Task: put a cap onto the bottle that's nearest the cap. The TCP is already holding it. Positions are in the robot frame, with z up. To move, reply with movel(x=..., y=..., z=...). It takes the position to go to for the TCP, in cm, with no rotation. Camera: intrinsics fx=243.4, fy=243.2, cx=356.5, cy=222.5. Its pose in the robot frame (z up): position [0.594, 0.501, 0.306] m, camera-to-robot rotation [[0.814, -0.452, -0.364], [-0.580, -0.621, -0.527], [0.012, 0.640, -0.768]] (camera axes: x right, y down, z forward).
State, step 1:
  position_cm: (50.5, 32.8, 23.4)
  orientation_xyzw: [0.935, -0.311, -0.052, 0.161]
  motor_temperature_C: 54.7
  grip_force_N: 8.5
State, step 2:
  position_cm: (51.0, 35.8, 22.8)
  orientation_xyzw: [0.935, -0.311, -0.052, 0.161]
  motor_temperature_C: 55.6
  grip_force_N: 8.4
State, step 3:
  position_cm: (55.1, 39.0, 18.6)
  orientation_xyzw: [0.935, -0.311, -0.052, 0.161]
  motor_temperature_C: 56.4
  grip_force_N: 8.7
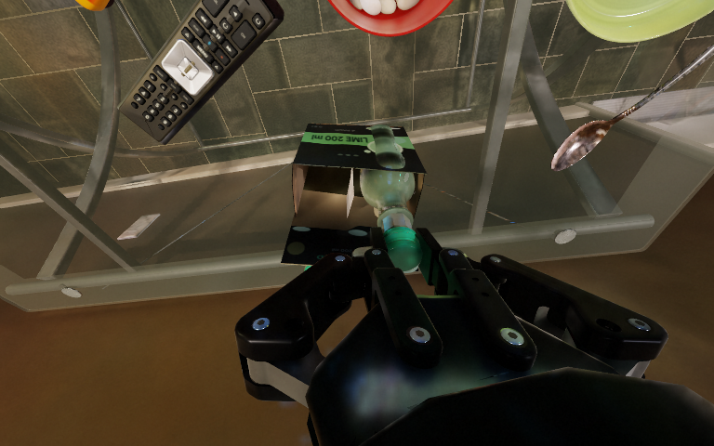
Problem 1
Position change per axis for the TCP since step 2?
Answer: (4.1, 3.2, -4.2)
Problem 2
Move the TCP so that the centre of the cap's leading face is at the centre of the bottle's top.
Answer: movel(x=55.1, y=38.8, z=18.0)
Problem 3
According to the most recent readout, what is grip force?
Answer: 8.7 N
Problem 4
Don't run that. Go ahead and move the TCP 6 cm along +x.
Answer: movel(x=61.1, y=39.0, z=18.6)
